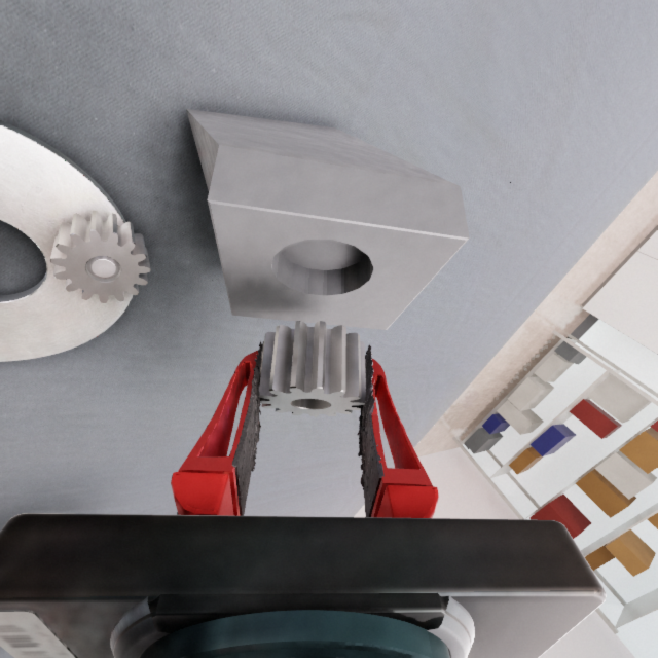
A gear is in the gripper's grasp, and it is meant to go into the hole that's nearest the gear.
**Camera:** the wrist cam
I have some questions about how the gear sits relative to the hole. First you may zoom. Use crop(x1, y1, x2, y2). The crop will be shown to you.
crop(130, 170, 420, 460)
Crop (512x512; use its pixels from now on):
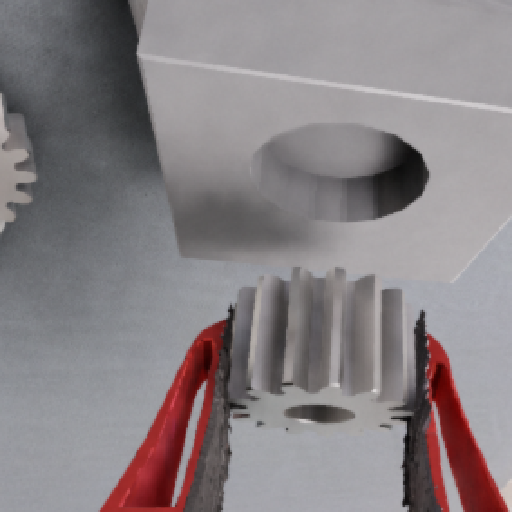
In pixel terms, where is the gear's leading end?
(324, 308)
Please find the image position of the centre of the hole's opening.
(339, 179)
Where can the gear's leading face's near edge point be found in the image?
(325, 265)
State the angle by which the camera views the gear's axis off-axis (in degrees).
65
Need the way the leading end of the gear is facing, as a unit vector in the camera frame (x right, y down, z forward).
[0.03, -0.88, 0.47]
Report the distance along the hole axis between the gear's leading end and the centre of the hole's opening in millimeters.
35 mm
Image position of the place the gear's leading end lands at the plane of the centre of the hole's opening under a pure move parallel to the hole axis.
(330, 184)
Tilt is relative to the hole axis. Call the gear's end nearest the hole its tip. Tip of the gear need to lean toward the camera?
Yes
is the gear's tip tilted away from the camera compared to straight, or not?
yes
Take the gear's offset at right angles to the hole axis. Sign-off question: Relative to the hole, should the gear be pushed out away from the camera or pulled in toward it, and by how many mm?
In toward the camera, 3 mm
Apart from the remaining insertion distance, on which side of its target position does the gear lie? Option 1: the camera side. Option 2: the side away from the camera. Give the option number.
2
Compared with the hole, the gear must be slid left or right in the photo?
Right
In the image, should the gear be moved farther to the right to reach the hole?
Yes
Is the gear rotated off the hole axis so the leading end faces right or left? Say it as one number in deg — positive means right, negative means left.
0
